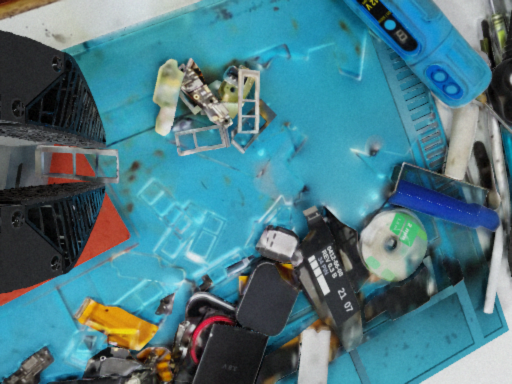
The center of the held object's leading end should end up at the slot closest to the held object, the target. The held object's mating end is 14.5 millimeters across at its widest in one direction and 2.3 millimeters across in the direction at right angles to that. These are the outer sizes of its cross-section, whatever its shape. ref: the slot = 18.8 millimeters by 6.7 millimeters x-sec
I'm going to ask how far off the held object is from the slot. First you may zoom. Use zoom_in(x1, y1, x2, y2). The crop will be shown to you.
zoom_in(0, 60, 170, 230)
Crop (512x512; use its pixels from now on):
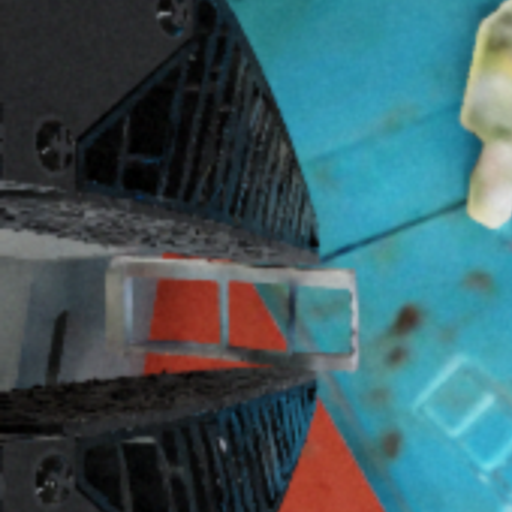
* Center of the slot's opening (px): (52, 375)
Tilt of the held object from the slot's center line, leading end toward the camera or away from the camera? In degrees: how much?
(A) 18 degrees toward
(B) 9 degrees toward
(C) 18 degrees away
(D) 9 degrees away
C
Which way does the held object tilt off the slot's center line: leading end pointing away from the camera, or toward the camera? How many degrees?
18 degrees away
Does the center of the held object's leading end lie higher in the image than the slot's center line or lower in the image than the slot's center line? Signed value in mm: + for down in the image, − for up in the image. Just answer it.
-11.3
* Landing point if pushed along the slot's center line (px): (65, 296)
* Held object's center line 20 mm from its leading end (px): (244, 313)
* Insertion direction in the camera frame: [-0.95, -0.17, -0.25]
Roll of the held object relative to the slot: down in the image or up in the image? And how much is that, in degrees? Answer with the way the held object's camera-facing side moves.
2 degrees down
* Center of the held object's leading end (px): (108, 304)
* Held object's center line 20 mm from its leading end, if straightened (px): (255, 330)
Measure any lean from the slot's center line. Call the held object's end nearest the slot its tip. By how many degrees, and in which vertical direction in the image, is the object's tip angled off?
5° down
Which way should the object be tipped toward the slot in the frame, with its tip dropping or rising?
rising
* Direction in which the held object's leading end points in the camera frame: [-1.00, -0.07, 0.07]
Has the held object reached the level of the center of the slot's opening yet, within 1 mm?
No
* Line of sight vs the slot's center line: 77 degrees
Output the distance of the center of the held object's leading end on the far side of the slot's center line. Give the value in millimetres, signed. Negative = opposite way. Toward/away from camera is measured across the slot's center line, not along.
-0.9
